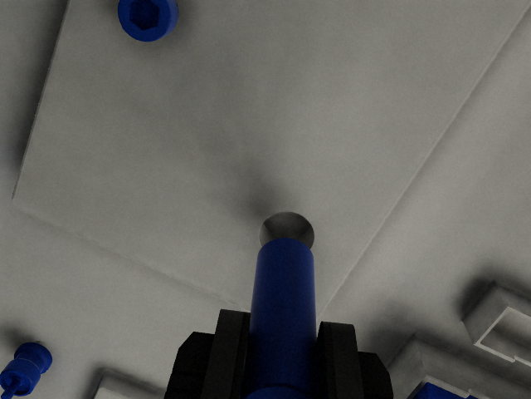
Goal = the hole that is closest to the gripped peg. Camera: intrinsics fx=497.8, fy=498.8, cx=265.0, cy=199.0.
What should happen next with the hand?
Tilt the gripped peg's rear end 6° toward the viewer, pivoting on its leading end. Then slide it straight in.
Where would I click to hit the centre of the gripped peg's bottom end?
[285, 260]
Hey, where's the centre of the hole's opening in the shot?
[286, 236]
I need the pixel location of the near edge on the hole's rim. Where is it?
[288, 211]
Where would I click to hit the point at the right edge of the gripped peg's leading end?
[313, 262]
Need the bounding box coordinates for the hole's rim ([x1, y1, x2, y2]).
[259, 212, 314, 260]
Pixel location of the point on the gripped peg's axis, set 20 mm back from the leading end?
[283, 309]
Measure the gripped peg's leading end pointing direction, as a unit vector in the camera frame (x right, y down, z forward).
[0.06, -0.51, 0.86]
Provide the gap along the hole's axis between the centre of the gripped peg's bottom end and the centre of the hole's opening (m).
0.0135
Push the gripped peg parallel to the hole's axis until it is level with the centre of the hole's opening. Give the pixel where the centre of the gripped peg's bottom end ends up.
[286, 237]
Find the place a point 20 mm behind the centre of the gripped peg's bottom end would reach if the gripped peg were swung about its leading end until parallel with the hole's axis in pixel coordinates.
[282, 302]
